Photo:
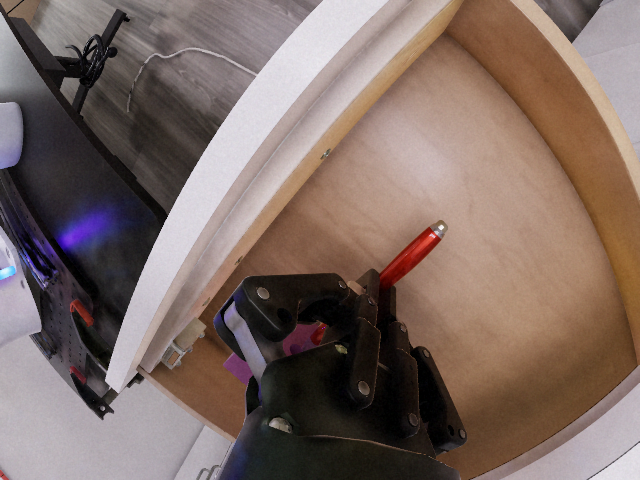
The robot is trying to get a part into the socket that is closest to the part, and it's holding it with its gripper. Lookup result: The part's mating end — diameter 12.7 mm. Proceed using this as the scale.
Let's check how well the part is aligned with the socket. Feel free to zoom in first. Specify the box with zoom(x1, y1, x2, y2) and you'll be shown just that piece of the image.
zoom(270, 290, 370, 390)
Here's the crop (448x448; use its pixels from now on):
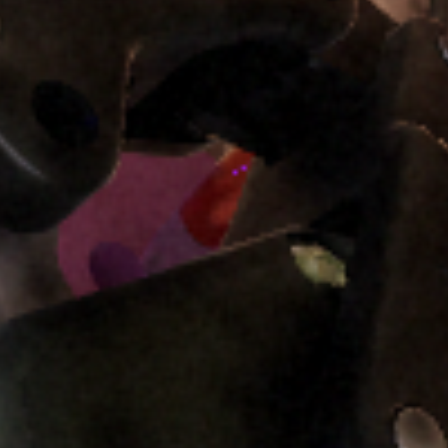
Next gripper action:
Move the part 1.7 mm toward the top of the picture and 3.3 mm to the near side. Then push it straight in.
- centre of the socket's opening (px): (121,275)
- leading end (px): (147,268)
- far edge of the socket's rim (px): (141,260)
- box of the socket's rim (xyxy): [88, 241, 153, 311]
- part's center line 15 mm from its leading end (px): (203,224)
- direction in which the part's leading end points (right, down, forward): [-0.64, 0.68, 0.36]
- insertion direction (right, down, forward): [-0.64, 0.68, 0.36]
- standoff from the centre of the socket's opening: 2.6 mm
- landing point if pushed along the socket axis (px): (137,276)
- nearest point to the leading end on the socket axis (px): (131,268)
